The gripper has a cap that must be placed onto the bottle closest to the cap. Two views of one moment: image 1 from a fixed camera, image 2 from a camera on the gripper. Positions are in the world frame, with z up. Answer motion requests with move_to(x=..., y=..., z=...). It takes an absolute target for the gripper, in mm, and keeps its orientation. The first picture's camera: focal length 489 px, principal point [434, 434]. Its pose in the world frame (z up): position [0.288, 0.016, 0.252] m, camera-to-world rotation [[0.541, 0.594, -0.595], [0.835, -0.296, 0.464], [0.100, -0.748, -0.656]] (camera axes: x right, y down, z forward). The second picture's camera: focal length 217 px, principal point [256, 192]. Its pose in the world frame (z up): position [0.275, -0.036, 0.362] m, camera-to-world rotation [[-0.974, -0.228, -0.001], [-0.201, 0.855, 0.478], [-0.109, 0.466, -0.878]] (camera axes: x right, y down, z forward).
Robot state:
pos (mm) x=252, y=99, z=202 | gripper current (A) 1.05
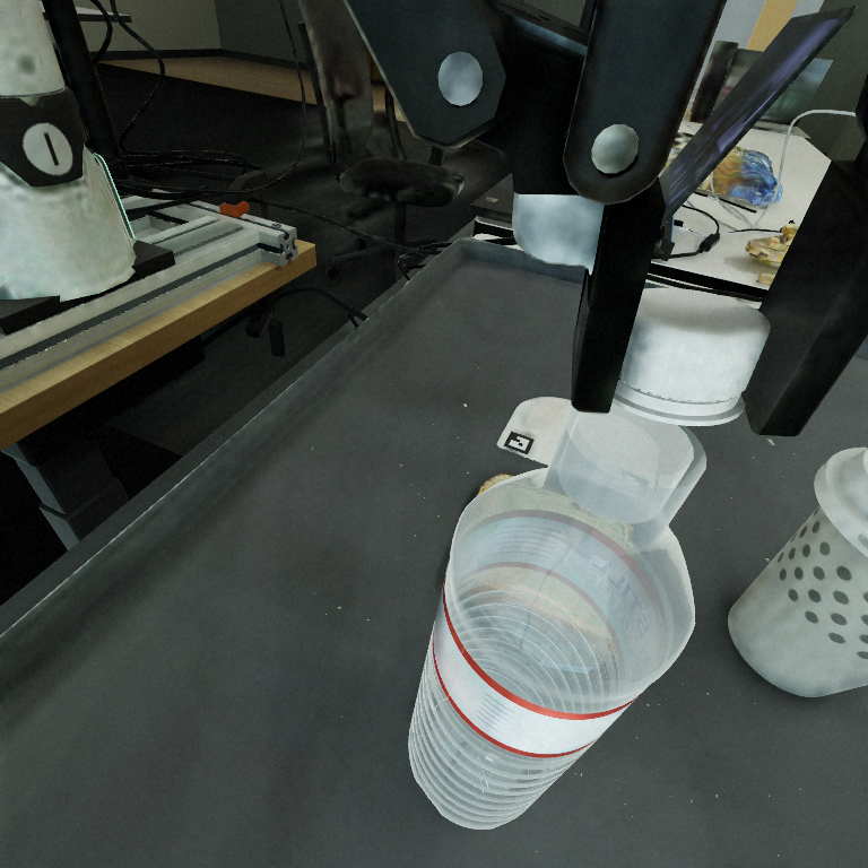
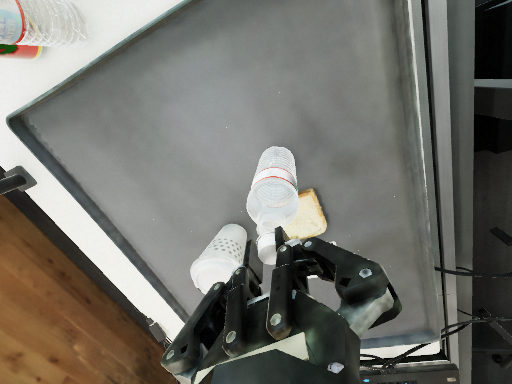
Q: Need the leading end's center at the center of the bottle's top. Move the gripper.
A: move_to(x=255, y=90, z=196)
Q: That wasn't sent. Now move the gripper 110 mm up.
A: move_to(x=252, y=99, z=312)
